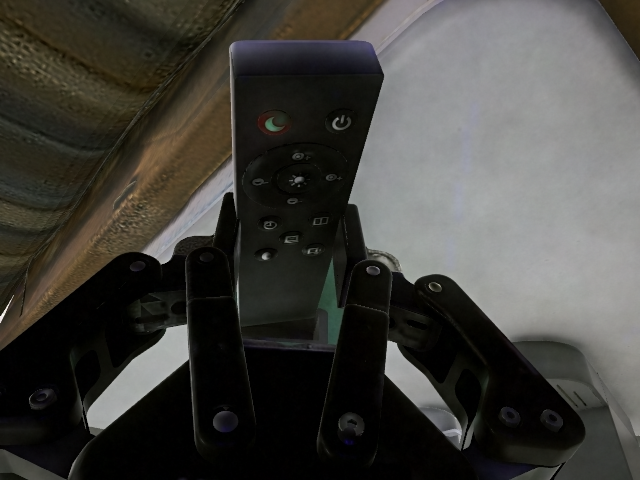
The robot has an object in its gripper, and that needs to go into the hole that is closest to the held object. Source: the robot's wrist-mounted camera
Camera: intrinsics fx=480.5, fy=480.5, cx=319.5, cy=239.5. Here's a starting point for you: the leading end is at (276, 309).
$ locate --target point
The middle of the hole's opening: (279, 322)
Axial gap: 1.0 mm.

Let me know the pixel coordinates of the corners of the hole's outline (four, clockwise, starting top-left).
(240, 304), (319, 309), (319, 340), (237, 335)
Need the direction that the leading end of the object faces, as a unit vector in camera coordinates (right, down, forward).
[-0.13, 0.55, 0.83]
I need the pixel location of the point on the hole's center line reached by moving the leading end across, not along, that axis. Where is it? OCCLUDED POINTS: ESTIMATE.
(279, 321)
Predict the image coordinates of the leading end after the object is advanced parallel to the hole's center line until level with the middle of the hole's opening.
(275, 310)
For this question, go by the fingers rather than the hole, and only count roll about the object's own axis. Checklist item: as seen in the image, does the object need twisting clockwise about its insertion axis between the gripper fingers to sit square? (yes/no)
Yes
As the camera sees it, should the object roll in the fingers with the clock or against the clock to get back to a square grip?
with the clock
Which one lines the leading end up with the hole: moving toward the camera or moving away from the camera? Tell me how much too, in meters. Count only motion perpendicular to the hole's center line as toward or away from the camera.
Toward, 0.007 m
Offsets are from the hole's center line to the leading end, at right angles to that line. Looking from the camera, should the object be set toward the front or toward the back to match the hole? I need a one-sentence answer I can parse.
It should be set toward the front.
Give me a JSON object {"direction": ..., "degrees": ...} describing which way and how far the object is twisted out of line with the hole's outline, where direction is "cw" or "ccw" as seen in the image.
{"direction": "ccw", "degrees": 11}
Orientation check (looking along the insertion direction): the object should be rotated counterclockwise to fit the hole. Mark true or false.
False
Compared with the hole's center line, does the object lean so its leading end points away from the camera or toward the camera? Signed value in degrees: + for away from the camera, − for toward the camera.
3
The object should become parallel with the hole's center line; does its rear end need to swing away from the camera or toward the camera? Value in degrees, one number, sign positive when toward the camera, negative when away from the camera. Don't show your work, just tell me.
-3
